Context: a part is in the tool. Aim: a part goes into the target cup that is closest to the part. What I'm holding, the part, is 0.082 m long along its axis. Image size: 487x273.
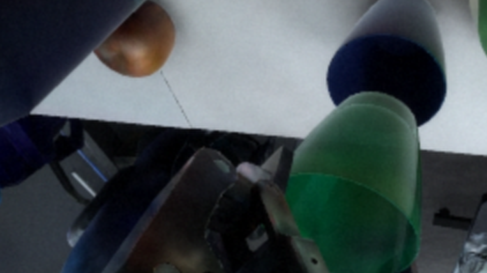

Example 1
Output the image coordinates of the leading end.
[375, 127]

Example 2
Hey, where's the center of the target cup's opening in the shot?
[385, 88]

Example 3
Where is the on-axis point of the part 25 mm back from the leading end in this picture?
[366, 155]

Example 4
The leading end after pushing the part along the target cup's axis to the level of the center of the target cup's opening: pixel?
[386, 88]

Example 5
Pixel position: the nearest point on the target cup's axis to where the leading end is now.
[374, 127]

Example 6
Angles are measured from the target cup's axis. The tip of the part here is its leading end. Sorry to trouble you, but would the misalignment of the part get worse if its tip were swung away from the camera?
Yes

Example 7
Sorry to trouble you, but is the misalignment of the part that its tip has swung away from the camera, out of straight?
Yes

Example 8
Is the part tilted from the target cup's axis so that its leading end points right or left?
Right
